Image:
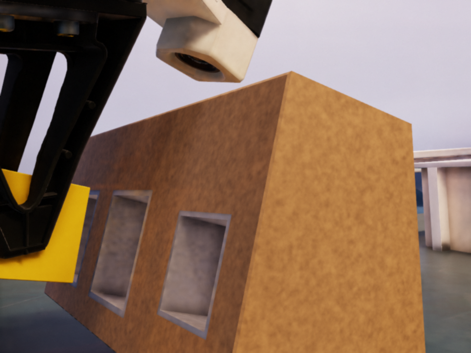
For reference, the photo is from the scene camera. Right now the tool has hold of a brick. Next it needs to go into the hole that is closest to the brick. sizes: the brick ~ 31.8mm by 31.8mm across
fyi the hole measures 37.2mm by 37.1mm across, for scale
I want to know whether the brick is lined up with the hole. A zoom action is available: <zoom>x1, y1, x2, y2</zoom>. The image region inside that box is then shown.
<zoom>0, 140, 210, 350</zoom>
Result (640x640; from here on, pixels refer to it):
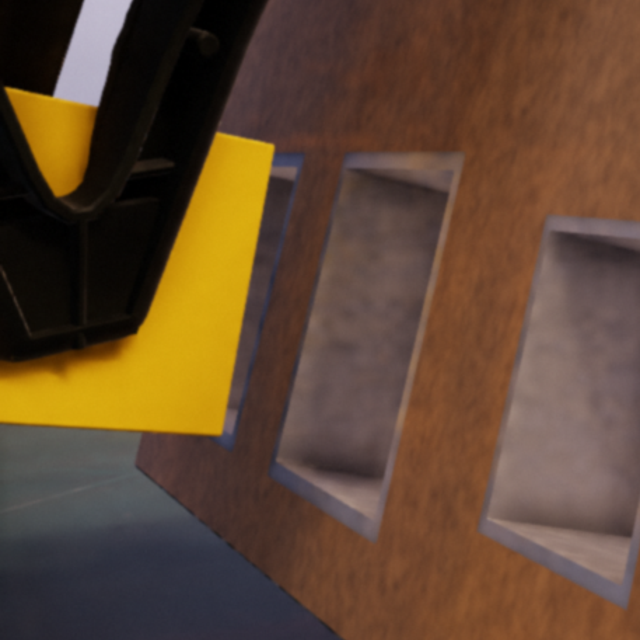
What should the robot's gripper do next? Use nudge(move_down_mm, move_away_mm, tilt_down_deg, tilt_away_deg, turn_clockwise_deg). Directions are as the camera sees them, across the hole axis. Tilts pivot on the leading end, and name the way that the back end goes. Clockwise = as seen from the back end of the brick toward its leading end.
nudge(1.5, -10.5, -3, 17, 2)
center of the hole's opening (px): [358, 326]
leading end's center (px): [175, 277]
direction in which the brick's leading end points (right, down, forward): [0.66, 0.20, 0.72]
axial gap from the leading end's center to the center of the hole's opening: 19.1 mm
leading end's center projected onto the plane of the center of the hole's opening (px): [333, 308]
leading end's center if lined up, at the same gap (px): [193, 294]
